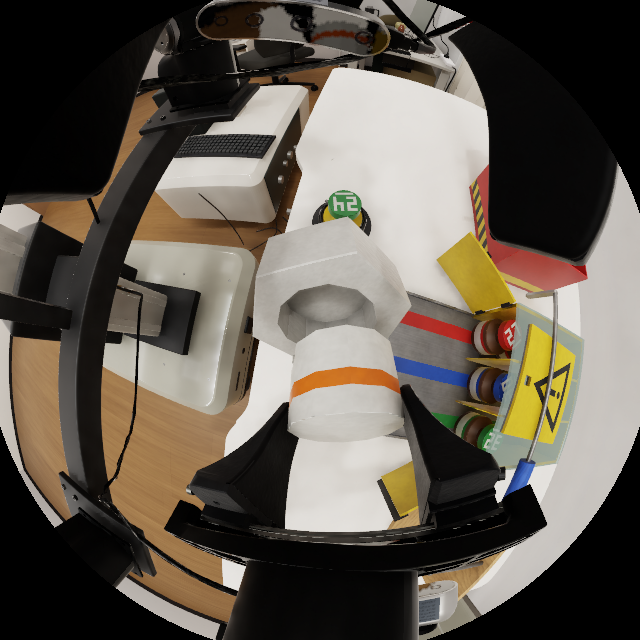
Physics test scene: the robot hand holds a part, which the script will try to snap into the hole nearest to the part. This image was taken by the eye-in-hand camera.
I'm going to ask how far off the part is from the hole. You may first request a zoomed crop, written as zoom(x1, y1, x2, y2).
zoom(210, 230, 470, 490)
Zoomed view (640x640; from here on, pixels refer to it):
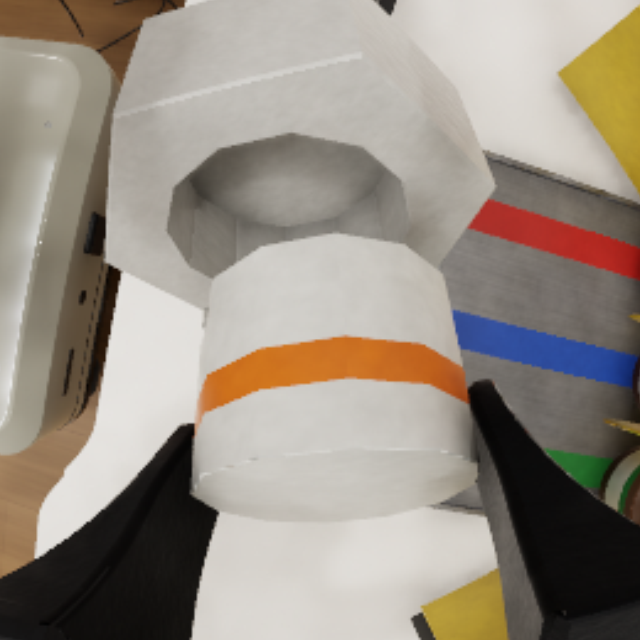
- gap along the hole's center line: 19.1 mm
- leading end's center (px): [326, 312]
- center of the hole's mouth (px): [289, 228]
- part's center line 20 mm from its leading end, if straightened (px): [331, 381]
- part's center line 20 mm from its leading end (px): [330, 381]
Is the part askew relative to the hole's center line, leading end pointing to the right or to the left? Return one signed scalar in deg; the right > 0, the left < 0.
0.3
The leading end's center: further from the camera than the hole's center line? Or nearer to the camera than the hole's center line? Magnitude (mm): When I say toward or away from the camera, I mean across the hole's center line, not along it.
12.1 mm further
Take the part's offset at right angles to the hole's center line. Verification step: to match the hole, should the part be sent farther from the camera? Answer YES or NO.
NO
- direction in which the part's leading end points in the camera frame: [0.00, -0.75, 0.67]
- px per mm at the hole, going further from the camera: 2.5
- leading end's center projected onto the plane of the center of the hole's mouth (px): [321, 254]
